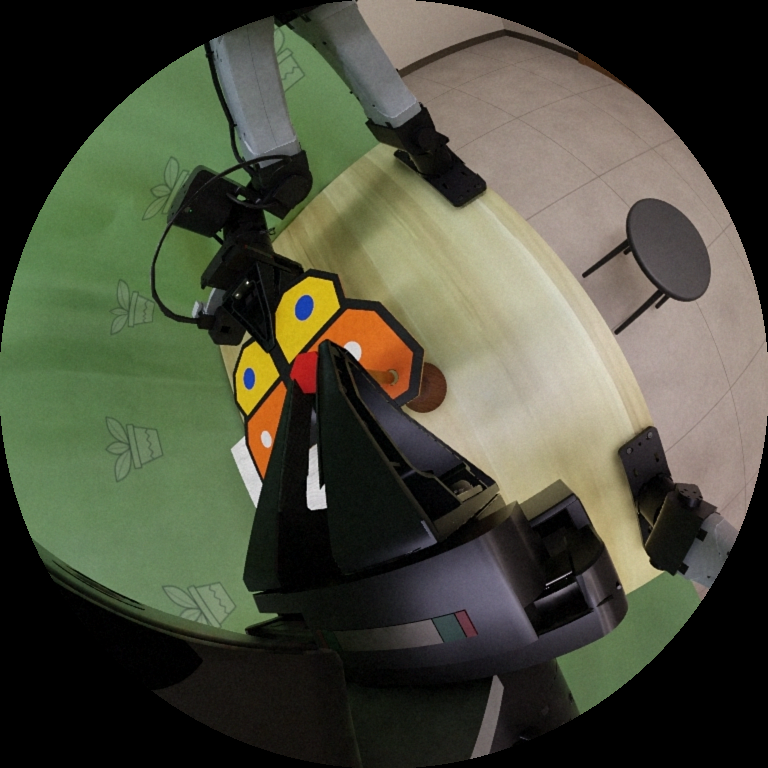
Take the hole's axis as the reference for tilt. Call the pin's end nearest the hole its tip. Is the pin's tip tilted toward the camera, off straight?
No.

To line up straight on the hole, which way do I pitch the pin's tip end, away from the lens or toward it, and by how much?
Toward the lens, 4°

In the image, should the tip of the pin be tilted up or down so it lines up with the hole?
up
